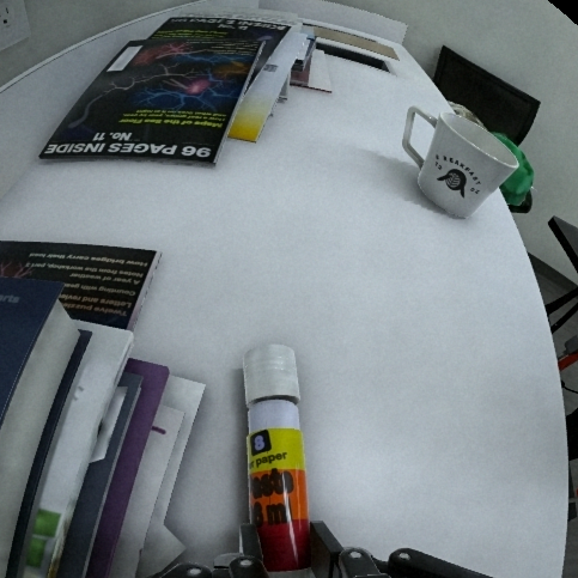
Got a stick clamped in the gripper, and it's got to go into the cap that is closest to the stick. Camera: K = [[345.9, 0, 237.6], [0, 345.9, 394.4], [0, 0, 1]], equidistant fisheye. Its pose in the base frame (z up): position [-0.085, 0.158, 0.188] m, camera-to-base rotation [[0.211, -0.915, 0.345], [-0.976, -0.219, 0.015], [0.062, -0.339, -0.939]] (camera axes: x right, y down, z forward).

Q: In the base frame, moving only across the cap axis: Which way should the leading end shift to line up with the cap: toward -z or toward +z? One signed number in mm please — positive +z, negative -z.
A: 1.6
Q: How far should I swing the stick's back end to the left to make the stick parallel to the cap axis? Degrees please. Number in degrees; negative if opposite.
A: -1
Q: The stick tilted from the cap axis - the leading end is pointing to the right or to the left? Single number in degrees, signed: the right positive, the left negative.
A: 1
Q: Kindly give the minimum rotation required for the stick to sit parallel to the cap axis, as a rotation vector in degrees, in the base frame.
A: [1, -3, 2]
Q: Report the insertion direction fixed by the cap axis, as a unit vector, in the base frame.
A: [0.96, 0.27, 0.00]
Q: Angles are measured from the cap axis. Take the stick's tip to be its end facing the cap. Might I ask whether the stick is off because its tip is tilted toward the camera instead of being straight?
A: No
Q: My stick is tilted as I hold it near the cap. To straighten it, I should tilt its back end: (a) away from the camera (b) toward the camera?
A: a
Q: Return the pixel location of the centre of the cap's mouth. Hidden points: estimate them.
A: (273, 404)
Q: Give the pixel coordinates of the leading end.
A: (272, 407)
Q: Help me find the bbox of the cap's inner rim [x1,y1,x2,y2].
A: [248, 395, 298, 411]
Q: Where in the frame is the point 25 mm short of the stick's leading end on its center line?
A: (275, 452)
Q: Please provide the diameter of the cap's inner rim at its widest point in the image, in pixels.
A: 50 px
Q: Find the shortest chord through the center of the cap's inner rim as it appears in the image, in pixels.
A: 15 px
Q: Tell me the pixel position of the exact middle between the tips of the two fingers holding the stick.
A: (280, 540)
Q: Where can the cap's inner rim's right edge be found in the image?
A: (298, 401)
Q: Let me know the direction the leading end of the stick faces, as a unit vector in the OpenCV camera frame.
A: [-0.03, -0.92, 0.39]
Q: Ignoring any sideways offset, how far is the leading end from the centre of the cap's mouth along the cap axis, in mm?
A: 1.3 mm
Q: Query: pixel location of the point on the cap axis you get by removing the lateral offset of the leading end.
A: (273, 406)
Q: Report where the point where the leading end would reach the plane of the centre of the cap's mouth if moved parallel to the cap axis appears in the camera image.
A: (272, 405)
